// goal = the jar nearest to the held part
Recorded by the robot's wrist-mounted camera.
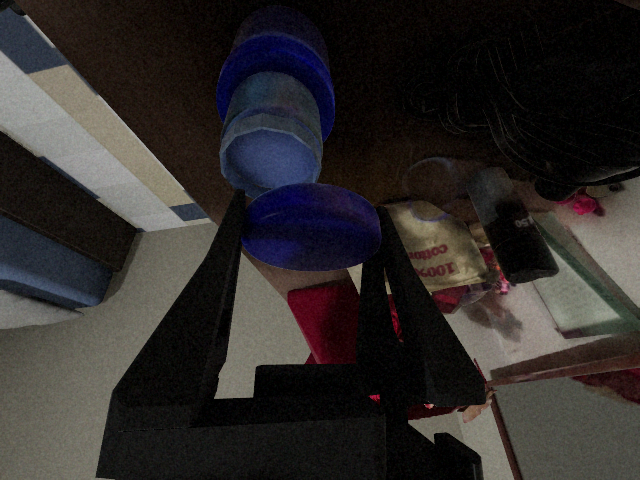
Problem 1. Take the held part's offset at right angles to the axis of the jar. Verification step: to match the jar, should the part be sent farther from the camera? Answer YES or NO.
YES
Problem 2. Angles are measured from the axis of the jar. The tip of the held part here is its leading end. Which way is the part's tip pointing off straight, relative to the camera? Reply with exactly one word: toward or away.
toward
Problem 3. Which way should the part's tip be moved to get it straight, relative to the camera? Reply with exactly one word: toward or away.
away
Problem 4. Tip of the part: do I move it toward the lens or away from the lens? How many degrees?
Away from the lens, 3.6°
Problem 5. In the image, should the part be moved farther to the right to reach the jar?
No
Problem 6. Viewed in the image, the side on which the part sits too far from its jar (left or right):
Right
